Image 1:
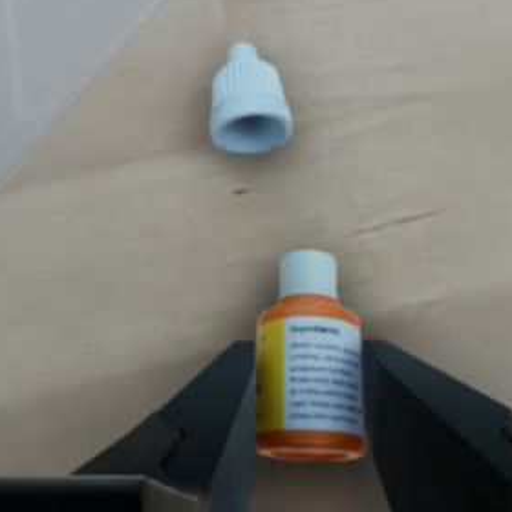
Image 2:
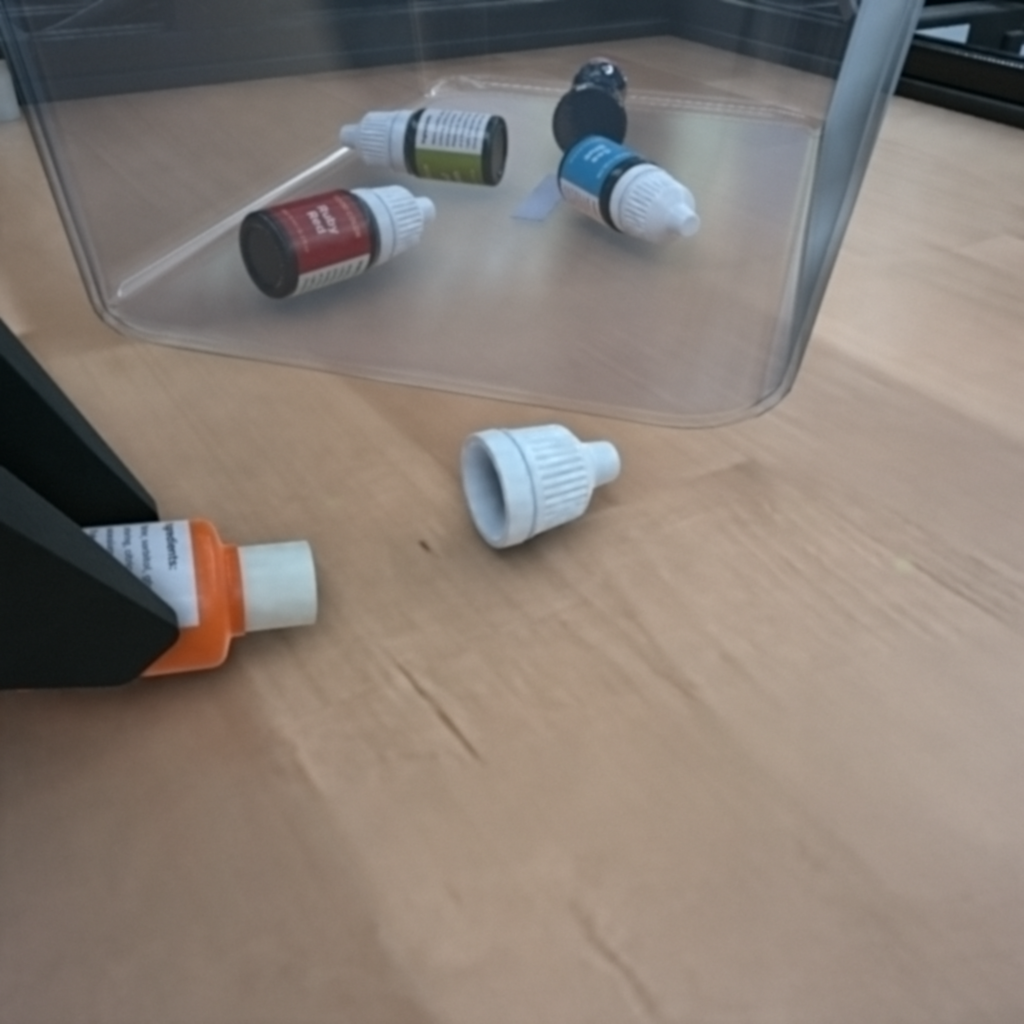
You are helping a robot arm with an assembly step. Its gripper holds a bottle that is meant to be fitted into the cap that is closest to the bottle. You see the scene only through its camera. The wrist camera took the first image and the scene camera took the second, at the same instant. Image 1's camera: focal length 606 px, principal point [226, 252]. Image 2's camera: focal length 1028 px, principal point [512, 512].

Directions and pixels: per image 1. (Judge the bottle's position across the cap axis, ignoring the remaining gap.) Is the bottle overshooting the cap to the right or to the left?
right
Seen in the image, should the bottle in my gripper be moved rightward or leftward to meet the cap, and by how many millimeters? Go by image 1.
Leftward, 7.7 mm
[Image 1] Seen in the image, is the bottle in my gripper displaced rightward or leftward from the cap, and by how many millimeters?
Rightward, 7.7 mm
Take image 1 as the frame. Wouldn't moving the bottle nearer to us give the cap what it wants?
Yes
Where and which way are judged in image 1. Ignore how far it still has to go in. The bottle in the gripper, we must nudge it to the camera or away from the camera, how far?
To the camera, 2.1 mm.
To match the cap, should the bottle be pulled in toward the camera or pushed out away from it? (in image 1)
Pulled in
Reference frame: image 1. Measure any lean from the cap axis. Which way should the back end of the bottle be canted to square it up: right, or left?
It should be canted right.
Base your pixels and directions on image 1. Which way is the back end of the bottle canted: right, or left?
It's canted left.
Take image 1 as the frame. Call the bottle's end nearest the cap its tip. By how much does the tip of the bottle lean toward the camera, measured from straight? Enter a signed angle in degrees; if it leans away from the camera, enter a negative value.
-6°
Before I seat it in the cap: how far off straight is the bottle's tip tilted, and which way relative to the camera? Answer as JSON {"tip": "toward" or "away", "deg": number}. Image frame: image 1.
{"tip": "away", "deg": 6}
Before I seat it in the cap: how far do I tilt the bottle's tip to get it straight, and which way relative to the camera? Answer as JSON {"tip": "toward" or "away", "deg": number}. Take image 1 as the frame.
{"tip": "toward", "deg": 6}
